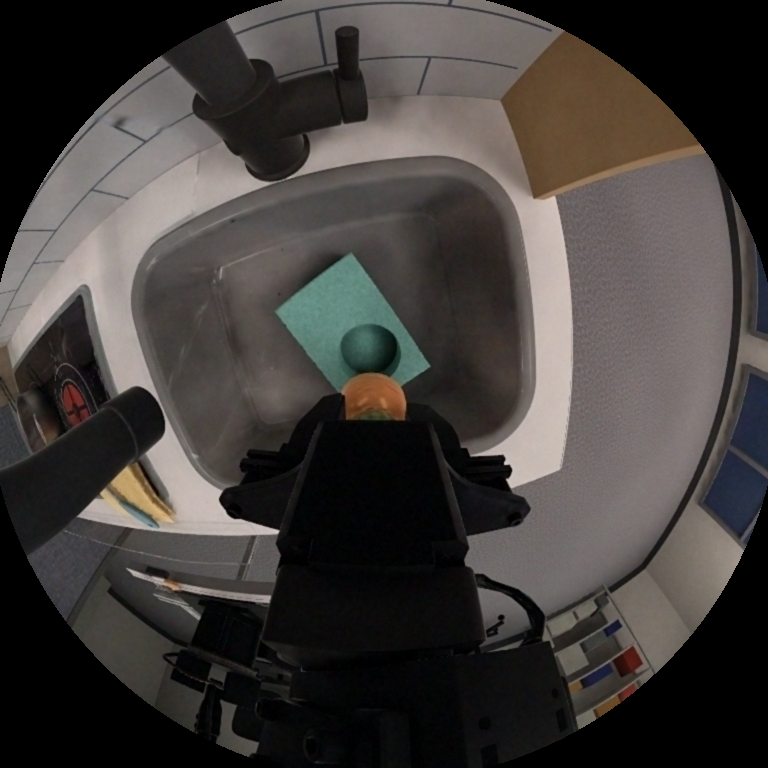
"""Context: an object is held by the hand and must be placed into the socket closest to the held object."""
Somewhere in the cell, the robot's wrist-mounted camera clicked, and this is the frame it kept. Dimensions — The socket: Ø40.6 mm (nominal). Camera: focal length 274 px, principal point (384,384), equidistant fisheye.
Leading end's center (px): (372,401)
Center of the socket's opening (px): (369,354)
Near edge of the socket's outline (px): (367,323)
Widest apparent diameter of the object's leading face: 64 px
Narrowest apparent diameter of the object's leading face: 55 px
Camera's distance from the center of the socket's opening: 17.5 cm

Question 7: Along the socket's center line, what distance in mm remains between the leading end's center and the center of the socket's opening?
Hard to tell when looking along the axis: roughly 16 to 34 mm. A side view would settle it.
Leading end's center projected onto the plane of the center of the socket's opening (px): (371,386)

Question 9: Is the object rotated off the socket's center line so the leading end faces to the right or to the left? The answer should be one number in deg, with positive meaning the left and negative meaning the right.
0

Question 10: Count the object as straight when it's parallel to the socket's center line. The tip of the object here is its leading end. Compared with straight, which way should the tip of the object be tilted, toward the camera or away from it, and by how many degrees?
Away from the camera, 8°

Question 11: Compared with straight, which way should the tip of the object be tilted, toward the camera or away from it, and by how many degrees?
Away from the camera, 8°

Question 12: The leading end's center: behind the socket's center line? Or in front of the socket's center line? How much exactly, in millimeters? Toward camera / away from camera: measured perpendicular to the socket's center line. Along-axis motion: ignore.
21.6 mm behind
